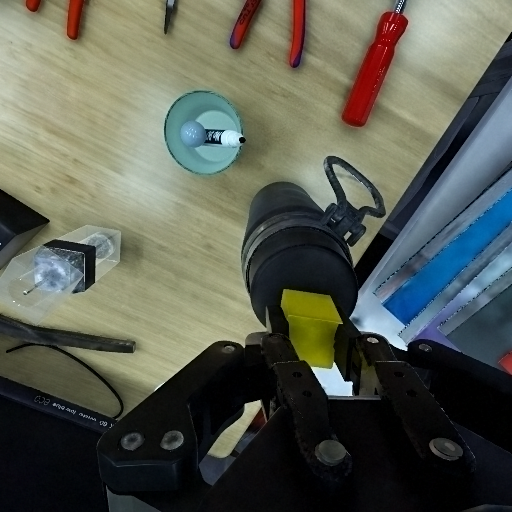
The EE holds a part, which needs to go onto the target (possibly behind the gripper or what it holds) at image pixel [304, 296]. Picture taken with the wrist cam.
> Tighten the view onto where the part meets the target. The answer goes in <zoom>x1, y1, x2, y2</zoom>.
<zoom>170, 170, 400, 400</zoom>
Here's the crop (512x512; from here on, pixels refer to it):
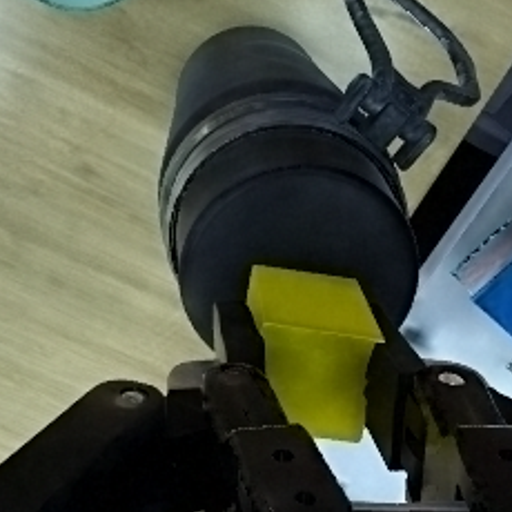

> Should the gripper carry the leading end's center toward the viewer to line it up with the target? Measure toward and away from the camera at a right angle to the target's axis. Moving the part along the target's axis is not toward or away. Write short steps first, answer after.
Leading end at [295, 317], target at [299, 282]
Gap along the axis ≈ 9.9 mm
Pushed straight on, it lands at [290, 299]
Its miss has a component of 14.0 px away from the viewer
Scale that way ≈ 3.38 px/mm
Offset = 14.0 / 3.38 = 4.1 mm
=> Yes

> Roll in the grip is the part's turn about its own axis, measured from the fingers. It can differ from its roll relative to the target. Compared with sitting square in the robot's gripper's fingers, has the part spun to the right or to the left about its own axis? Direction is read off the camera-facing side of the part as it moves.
Right

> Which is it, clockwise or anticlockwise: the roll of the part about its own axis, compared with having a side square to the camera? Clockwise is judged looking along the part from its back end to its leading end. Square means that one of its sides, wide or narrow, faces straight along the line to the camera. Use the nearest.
Clockwise
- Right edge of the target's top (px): [417, 252]
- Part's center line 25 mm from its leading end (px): [309, 376]
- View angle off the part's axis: 31 deg
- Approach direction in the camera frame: [0.01, -0.33, 0.94]
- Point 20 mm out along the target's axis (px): [311, 321]
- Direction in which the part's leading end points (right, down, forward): [0.02, -0.34, 0.94]
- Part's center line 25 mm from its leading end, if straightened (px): [310, 375]
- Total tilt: 0 deg
